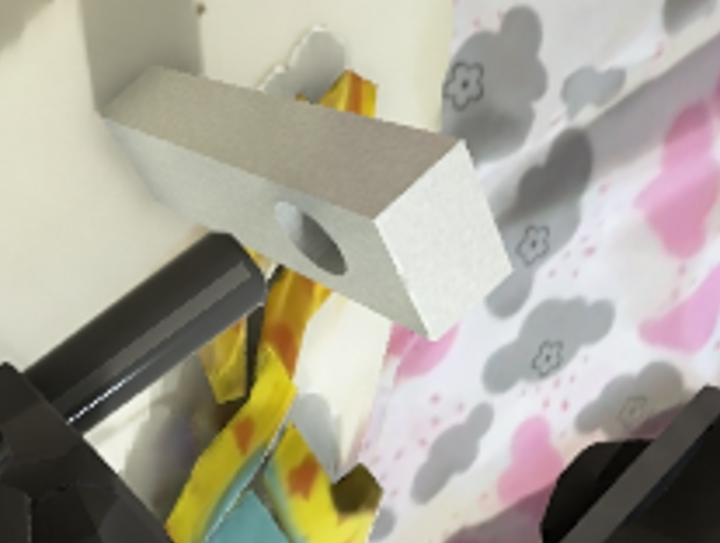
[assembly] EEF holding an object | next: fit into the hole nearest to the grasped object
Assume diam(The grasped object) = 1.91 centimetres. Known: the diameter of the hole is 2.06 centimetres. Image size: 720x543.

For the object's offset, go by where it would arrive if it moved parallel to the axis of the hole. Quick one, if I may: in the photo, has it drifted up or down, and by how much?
Up, 6 mm
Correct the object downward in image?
Yes
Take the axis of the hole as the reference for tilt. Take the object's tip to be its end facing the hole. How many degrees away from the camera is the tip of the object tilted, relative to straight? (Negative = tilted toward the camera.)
-8°
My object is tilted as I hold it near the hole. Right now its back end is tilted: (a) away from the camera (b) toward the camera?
a
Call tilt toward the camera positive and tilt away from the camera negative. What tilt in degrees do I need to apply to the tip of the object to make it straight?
-8°
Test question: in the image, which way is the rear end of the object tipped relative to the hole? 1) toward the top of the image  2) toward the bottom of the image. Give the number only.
1
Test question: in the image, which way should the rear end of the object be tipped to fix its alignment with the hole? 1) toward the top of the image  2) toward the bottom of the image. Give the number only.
2
